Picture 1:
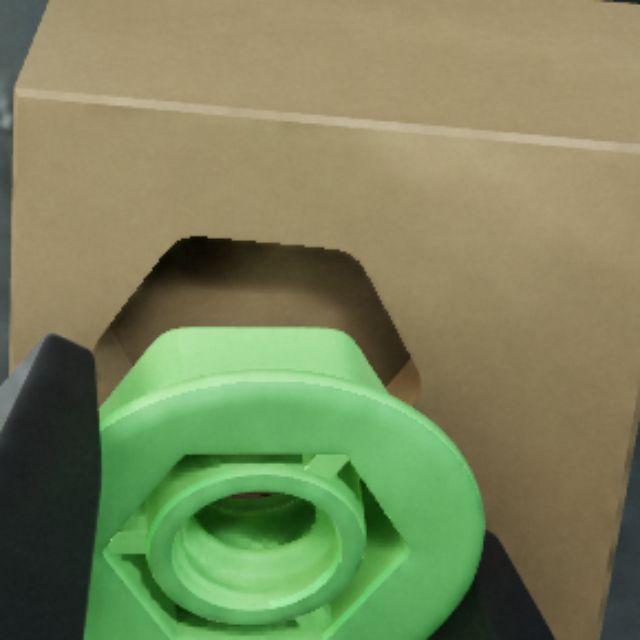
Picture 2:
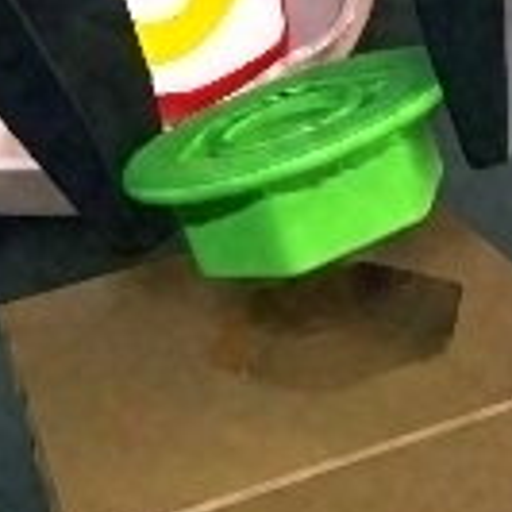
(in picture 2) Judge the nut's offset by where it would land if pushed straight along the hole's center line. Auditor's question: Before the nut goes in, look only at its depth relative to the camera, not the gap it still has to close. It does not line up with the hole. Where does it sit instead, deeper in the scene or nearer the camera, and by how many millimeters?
Nearer the camera, 2 mm
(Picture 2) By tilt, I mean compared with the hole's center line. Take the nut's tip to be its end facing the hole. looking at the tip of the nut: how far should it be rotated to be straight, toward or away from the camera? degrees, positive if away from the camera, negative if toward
+6°
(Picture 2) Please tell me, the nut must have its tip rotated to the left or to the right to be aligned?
To the left.
